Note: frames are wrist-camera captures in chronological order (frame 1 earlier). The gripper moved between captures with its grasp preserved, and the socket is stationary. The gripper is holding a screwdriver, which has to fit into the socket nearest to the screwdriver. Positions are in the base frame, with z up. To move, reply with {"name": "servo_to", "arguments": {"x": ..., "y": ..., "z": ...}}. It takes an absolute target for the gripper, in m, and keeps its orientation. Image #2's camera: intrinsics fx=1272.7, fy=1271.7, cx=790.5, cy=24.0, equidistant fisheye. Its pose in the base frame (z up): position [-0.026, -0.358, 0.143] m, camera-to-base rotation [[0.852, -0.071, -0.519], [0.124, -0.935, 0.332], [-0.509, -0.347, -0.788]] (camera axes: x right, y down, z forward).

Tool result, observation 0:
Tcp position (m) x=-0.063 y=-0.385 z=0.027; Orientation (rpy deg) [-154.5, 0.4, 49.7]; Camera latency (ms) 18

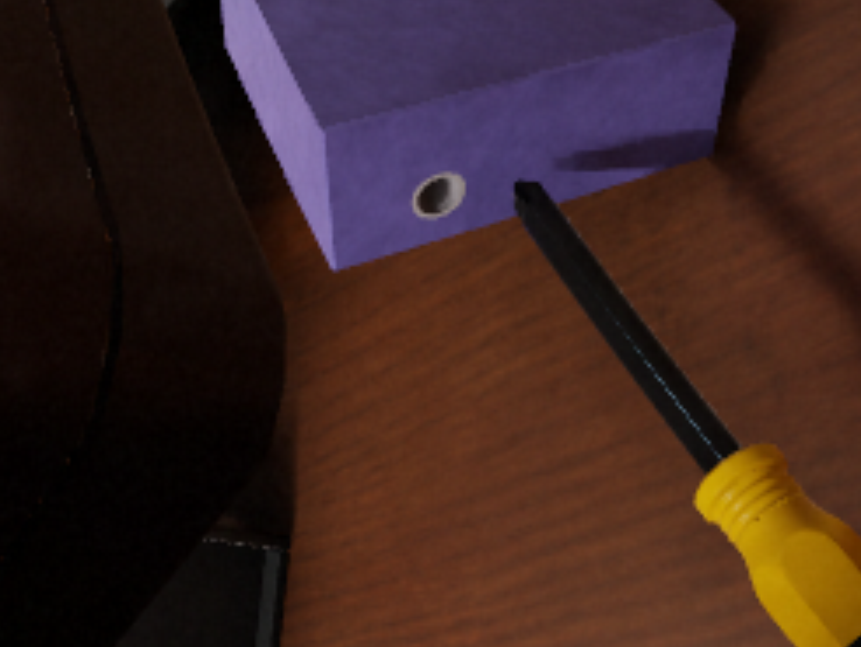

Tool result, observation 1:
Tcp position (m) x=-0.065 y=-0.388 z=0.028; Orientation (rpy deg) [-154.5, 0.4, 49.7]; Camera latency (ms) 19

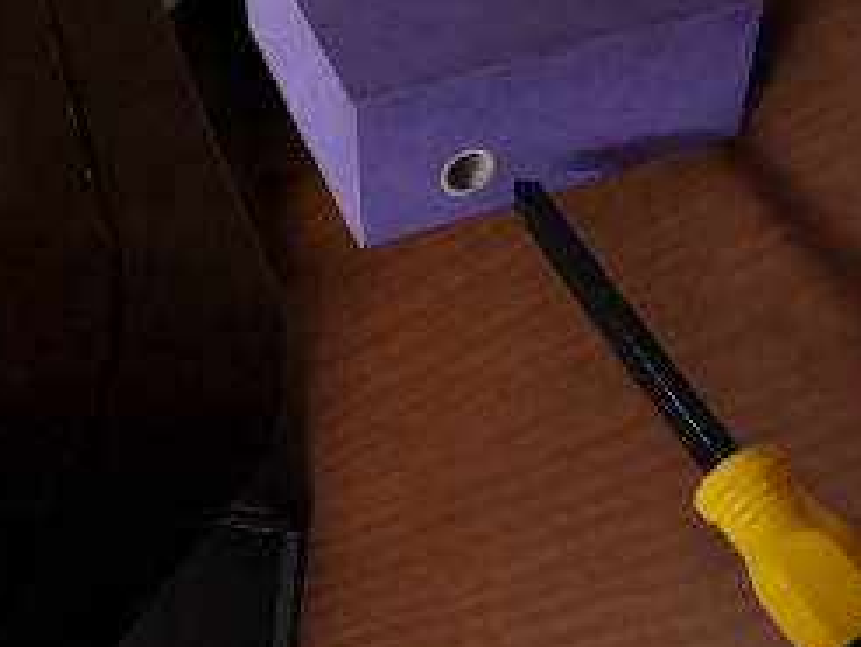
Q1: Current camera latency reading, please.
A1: 19 ms
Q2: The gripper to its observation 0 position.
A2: {"name": "servo_to", "arguments": {"x": -0.063, "y": -0.385, "z": 0.027}}
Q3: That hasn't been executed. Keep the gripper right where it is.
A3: {"name": "servo_to", "arguments": {"x": -0.065, "y": -0.388, "z": 0.028}}
